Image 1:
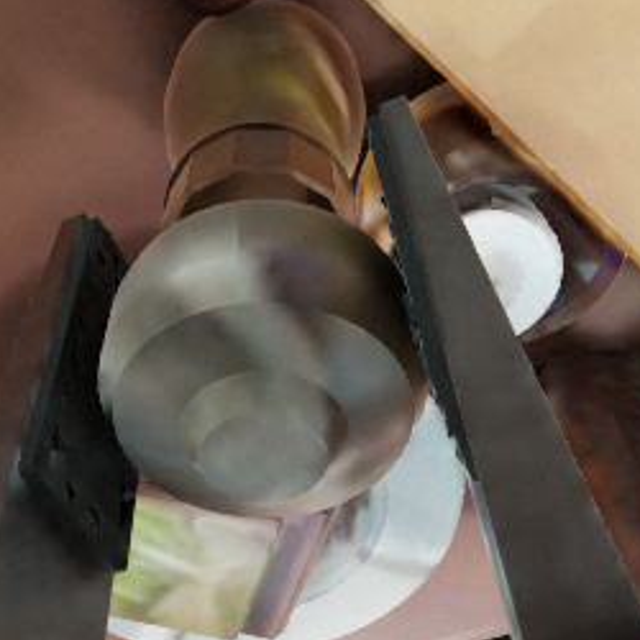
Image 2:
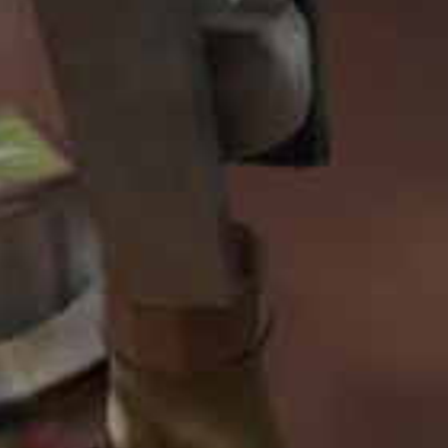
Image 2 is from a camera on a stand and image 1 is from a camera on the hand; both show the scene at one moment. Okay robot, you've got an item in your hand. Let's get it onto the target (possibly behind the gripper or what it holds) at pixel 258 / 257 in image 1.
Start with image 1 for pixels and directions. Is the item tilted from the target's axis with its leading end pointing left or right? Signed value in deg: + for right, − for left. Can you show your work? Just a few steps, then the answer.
Leading end at [263, 322]
20 mm back along its center line: [263, 423]
If it were straight, that would be at [261, 410]
The difference has a component of 2.7 px right
At about 8.11 px/mm, that's 2.7 / 8.11 = 0.3 mm
Its rear end leans asin(0.3 / 20) = 1° that way, so its leading end points left
Answer: -1
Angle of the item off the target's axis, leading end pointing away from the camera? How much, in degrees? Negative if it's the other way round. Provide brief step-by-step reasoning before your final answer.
If it were straight, the item would be seen about 33° from end-on
It's seen about 38° from end-on
Its rear end leans 38 - 33 = 5° farther from the camera, so its leading end points closer to the camera
Answer: -5
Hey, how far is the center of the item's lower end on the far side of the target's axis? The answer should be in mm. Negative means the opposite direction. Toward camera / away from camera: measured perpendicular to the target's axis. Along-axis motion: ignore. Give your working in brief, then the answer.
Image 1: leading end at [263, 322], target at [258, 257]
Image 2: leading end at [196, 118], target at [181, 253]
Let g be the gap along the axis, d the offset away from image 1's camera, and s the offset to the right in image 1
s ≈ 1.3 mm
In image 1 it looks 9.2 mm out along the axis: 0.48 g + 0.88 d - 0.01 s = 9.2
In image 2 it looks 24.6 mm out along the axis: 0.82 g + 0.43 d - 0.37 s = 24.6
Solving: g = 35.2 mm, d = -8.7 mm
Answer: -8.7
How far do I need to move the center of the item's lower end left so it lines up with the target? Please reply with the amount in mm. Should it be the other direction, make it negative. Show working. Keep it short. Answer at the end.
Leading end at [263, 322], target at [258, 257]
Gap along the axis ≈ 34.8 mm
Pushed straight on, it lands at [267, 216]
Its miss has a component of 7.1 px right
Scale that way ≈ 5.56 px/mm
Offset = 7.1 / 5.56 = 1.3 mm
Answer: 1.3
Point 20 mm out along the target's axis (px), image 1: [255, 316]
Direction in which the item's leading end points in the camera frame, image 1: [0.00, -0.62, 0.79]
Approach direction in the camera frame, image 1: [0.01, -0.54, 0.84]
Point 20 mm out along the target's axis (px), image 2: [176, 171]
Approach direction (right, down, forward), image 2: [0.05, 0.78, 0.62]
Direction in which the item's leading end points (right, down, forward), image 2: [0.13, 0.81, 0.57]
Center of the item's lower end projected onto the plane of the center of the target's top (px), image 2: [204, 272]
